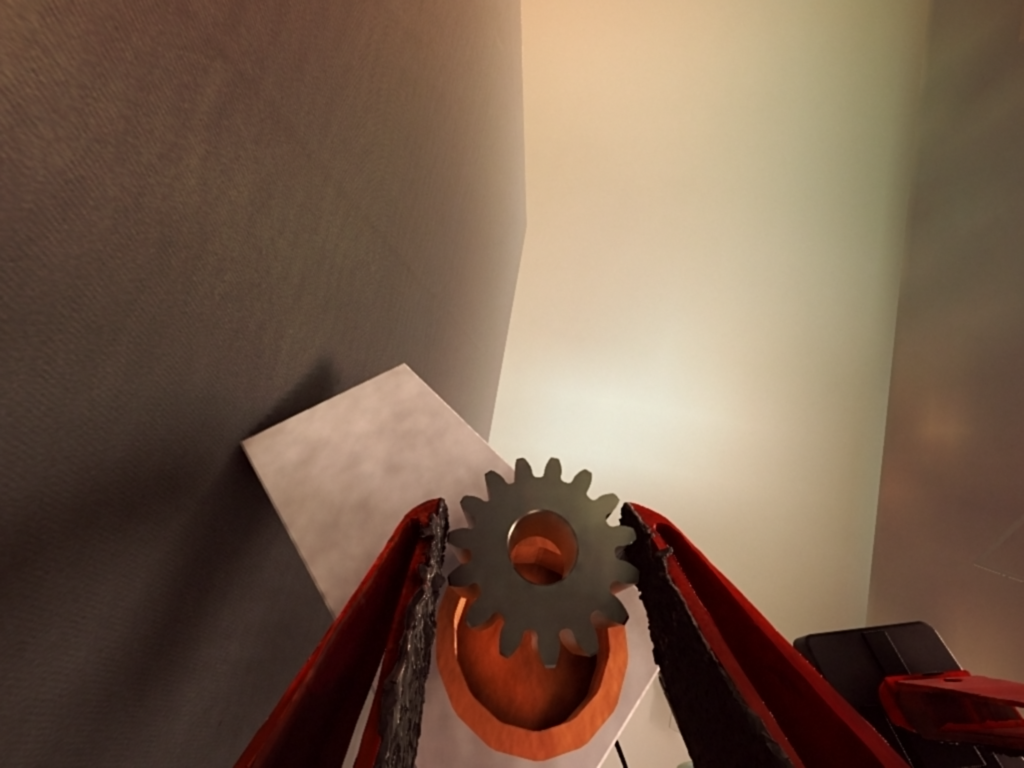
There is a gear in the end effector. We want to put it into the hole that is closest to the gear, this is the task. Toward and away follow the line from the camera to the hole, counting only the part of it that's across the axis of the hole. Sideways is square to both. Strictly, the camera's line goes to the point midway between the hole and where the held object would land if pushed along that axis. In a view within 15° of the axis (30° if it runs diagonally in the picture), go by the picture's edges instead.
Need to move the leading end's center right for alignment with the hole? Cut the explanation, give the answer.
Yes
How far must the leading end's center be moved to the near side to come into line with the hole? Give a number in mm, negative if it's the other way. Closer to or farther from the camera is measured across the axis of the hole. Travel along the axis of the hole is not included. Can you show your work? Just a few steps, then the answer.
Leading end at (536, 565), hole at (532, 624)
Gap along the axis ≈ 14.8 mm
Pushed straight in, it lands at (530, 582)
Its miss has a component of 36.3 px to the far side
Scale that way ≈ 3.7 px/mm
Offset = 36.3 / 3.7 = 9.8 mm
Final answer: 9.8
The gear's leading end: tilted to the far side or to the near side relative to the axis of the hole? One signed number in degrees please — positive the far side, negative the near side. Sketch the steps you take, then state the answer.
Leading end at (536, 565)
20 mm back along its center line: (541, 550)
If it were straight, that would be at (546, 535)
The difference has a component of 15.0 px to the near side
At about 4.18 px/mm, that's 15.0 / 4.18 = 3.6 mm
Its rear end leans asin(3.6 / 20) = 10° that way, so its leading end points to the far side
Final answer: 10
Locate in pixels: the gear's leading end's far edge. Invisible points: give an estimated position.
(564, 496)
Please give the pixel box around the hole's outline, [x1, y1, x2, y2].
[454, 546, 608, 729]
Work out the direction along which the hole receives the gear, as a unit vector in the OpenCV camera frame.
[-0.07, 0.70, 0.71]
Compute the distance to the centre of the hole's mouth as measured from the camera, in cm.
12.5 cm
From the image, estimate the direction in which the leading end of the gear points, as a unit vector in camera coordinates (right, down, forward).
[0.00, 0.57, 0.82]
